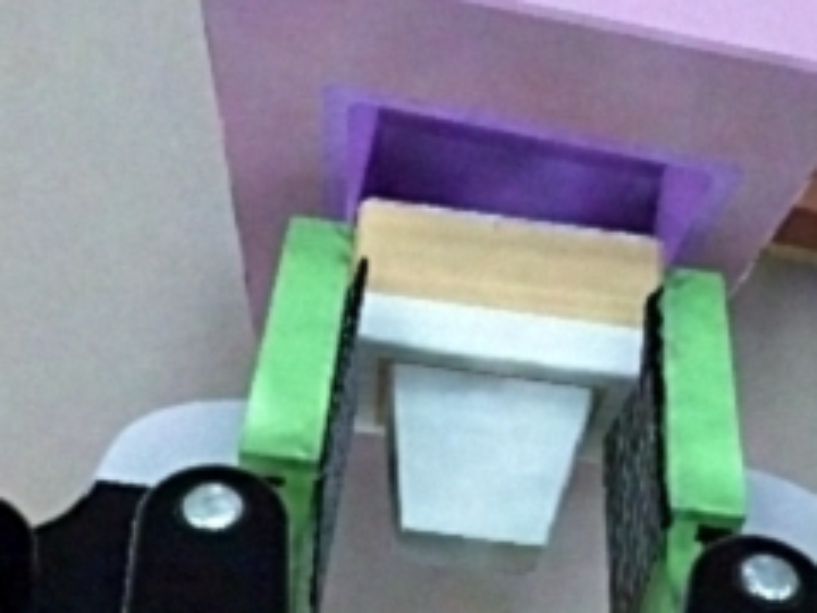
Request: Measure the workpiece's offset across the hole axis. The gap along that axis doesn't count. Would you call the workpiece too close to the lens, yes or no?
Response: No
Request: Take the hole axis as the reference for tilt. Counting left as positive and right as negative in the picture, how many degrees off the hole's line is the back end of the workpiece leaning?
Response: -3.5°
